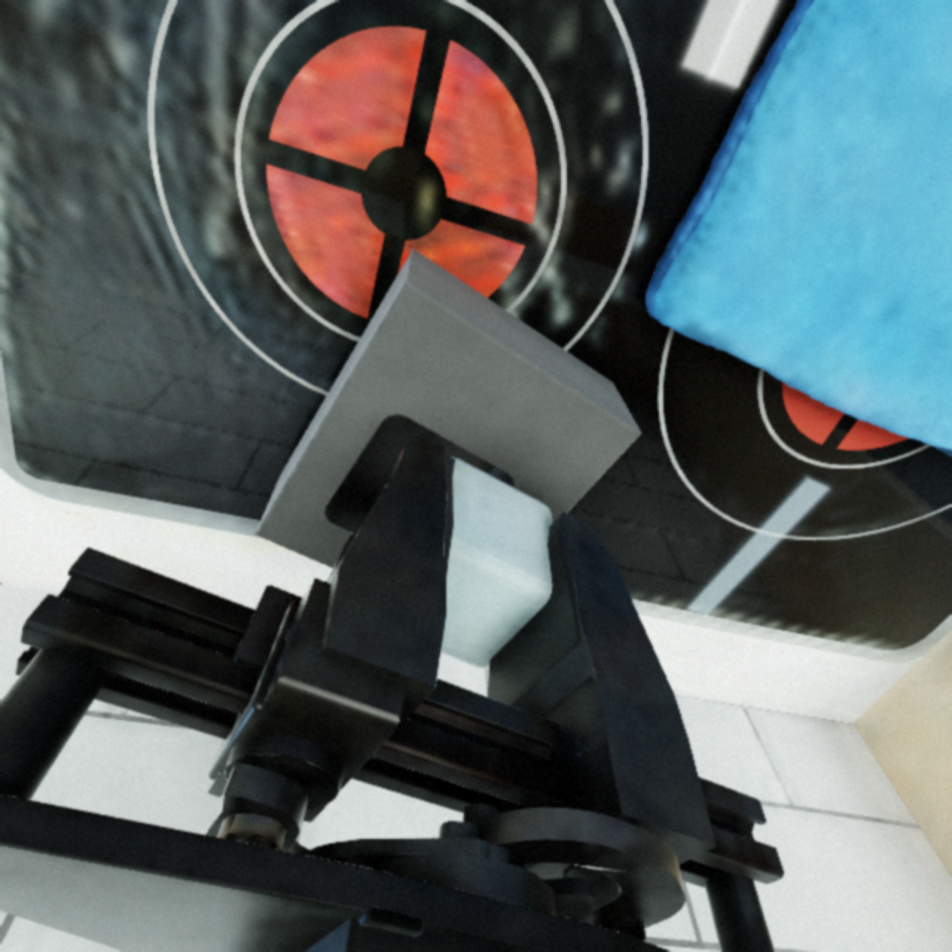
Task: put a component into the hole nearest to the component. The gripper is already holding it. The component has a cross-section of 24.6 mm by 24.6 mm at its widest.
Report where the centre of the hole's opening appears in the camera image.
x=418, y=499
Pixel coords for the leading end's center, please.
x=469, y=518
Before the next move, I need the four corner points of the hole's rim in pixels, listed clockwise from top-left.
x=390, y=408, x=521, y=480, x=441, y=573, x=319, y=517
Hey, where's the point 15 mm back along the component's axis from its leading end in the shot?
x=466, y=572
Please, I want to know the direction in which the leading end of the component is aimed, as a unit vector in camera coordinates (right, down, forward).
[0.04, -0.59, 0.80]
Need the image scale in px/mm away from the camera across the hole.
4.0
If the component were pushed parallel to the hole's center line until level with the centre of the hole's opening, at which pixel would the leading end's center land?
x=469, y=504
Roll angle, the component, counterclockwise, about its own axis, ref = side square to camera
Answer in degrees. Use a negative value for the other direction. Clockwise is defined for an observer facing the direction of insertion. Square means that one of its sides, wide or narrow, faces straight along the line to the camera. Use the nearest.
-28
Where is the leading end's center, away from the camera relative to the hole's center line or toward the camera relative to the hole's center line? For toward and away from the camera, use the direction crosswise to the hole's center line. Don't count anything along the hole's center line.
Away
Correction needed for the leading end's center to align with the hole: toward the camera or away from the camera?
Toward
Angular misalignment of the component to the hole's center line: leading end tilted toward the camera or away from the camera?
Toward
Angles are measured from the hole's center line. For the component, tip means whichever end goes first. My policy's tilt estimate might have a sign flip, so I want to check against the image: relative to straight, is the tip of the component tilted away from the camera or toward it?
The tip is tilted toward the camera.
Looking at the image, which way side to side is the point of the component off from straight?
Right
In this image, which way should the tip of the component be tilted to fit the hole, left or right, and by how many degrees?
Left, 5 degrees
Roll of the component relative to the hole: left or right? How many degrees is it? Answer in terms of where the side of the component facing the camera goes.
Left, 2 deg
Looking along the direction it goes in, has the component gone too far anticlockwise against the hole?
Yes
